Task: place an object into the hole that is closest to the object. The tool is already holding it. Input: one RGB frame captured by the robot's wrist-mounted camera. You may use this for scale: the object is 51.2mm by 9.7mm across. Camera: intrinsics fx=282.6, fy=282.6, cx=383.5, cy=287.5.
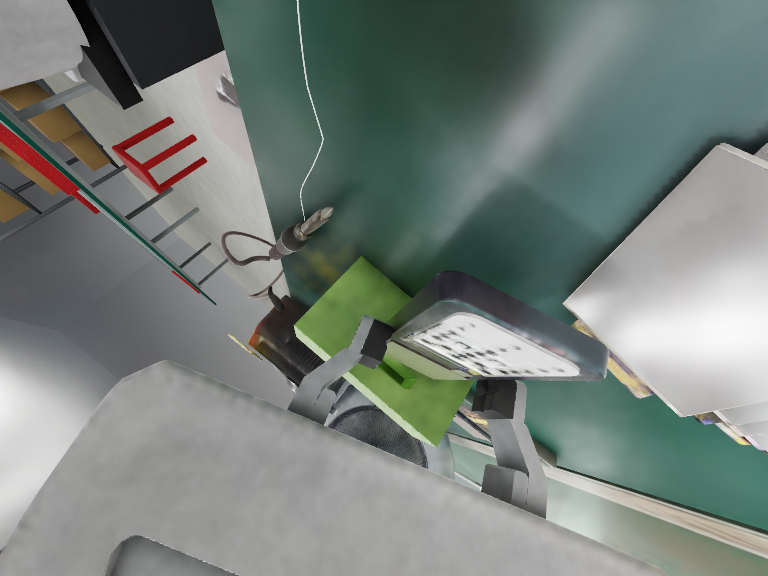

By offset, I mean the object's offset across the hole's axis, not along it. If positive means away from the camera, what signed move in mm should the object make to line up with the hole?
-13.4 mm
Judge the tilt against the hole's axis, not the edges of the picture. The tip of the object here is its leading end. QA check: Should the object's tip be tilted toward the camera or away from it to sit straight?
The tip should be tilted 4° toward the camera.
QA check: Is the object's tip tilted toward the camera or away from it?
The tip is tilted 4° away from the camera.
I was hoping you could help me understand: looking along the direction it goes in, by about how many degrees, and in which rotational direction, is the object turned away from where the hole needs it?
14° counterclockwise
